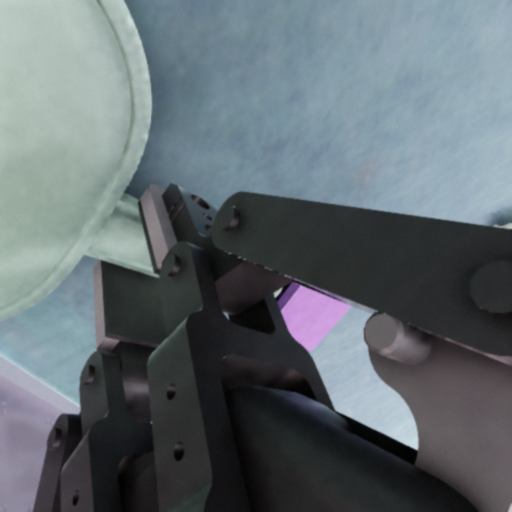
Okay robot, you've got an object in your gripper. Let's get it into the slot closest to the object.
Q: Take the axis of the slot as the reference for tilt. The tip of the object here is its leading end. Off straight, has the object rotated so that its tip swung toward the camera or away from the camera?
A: Away from the camera

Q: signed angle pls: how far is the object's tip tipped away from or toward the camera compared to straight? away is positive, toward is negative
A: +3.2°

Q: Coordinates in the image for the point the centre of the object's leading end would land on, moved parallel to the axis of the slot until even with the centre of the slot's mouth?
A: (277, 291)

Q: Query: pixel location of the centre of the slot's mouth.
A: (276, 291)

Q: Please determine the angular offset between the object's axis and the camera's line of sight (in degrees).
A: 46.0°

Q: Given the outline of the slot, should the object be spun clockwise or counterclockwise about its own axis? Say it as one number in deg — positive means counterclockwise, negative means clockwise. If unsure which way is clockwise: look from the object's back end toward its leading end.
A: -0.4

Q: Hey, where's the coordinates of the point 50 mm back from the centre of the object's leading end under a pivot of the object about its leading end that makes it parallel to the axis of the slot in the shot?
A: (169, 272)

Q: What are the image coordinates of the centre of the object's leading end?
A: (275, 291)

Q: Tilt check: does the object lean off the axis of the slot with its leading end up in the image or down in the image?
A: Down

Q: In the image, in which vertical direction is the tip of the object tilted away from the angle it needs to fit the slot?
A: Down

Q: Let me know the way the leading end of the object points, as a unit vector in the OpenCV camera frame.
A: [0.70, 0.33, 0.63]
